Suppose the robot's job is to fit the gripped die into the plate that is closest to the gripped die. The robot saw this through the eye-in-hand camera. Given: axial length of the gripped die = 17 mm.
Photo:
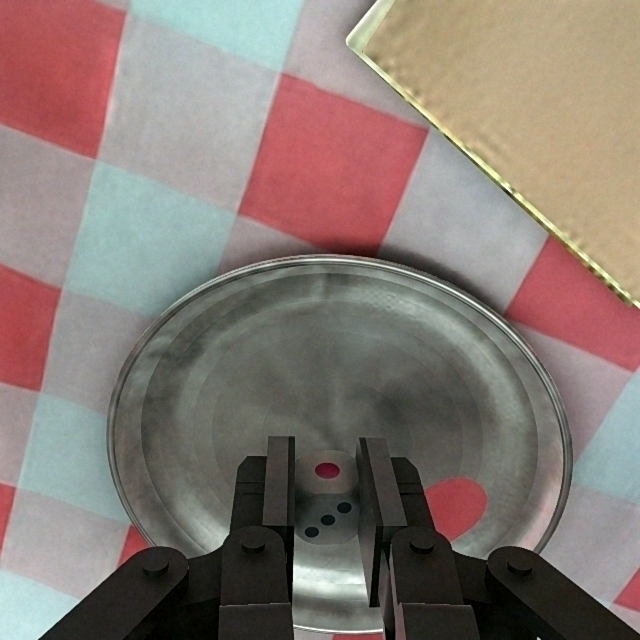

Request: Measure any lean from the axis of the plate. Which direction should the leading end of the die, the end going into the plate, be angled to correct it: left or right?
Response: right

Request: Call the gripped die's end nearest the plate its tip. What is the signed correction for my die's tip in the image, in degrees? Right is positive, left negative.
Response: 8°

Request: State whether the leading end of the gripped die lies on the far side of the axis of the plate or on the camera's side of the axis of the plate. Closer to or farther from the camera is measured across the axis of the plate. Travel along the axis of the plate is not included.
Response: Camera's side

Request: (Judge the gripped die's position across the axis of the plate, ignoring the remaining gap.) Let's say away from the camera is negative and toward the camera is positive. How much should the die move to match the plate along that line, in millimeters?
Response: -14.3 mm

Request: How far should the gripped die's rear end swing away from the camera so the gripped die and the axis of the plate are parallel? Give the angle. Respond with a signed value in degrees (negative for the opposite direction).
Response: -2

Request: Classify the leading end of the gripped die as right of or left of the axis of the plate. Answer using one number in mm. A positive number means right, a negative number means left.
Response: -1.9

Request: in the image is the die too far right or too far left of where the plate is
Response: too far left

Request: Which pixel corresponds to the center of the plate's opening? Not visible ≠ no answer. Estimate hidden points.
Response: (332, 471)

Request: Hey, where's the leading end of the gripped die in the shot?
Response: (325, 475)

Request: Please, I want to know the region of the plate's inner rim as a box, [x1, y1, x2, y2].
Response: [117, 265, 559, 629]

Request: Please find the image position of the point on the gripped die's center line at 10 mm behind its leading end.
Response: (326, 500)

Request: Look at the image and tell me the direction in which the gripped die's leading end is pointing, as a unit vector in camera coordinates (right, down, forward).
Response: [-0.04, -0.47, 0.88]

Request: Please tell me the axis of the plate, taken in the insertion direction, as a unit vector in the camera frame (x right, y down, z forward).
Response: [0.10, -0.42, 0.90]

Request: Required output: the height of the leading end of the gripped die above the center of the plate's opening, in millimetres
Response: 21.4

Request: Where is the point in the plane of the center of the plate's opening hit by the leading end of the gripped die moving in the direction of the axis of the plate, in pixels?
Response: (331, 430)

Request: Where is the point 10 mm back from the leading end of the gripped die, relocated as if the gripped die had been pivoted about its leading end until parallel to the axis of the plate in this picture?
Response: (321, 499)

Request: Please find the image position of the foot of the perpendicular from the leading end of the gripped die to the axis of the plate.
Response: (326, 518)
